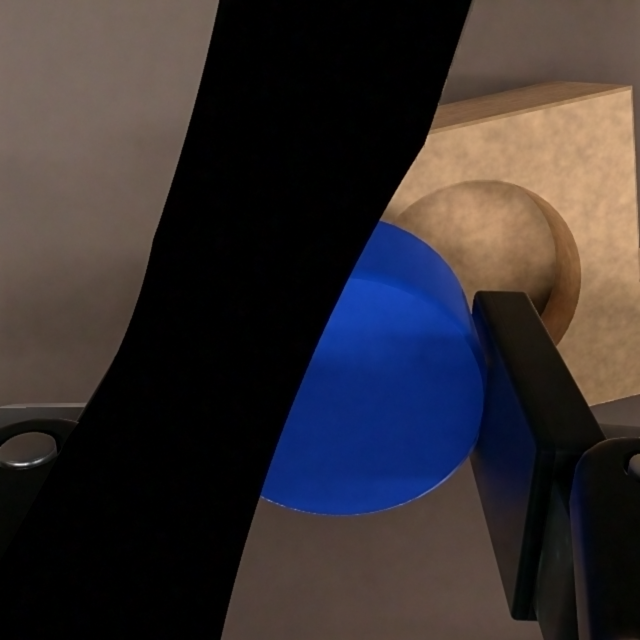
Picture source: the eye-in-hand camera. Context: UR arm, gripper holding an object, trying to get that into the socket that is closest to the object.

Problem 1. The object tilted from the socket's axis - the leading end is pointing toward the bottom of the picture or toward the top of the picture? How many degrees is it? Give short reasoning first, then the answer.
Leading end at [338, 338]
10 mm back along its center line: [338, 376]
If it were straight, that would be at [350, 365]
The difference has a component of 11.6 px toward the bottom of the picture
At about 6.94 px/mm, that's 11.6 / 6.94 = 1.7 mm
Its tail end leans asin(1.7 / 10) = 10° that way, so its leading end points toward the top of the picture
=> up, 10 degrees

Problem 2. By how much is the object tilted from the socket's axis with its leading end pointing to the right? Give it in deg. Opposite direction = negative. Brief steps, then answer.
Leading end at [338, 338]
10 mm back along its center line: [338, 376]
If it were straight, that would be at [350, 365]
The difference has a component of 11.8 px to the left
At about 7.47 px/mm, that's 11.8 / 7.47 = 1.6 mm
Its tail end leans asin(1.6 / 10) = 9° that way, so its leading end points to the right
=> +9

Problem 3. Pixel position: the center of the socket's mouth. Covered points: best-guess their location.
[473, 293]

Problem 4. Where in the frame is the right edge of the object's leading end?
[470, 343]

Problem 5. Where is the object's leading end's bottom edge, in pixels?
[338, 442]

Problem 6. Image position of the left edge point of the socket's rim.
[361, 297]

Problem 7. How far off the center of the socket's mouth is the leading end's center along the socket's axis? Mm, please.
17.6 mm

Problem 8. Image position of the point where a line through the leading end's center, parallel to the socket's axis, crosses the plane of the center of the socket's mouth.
[323, 301]

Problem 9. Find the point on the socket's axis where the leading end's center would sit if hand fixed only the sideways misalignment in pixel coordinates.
[511, 328]
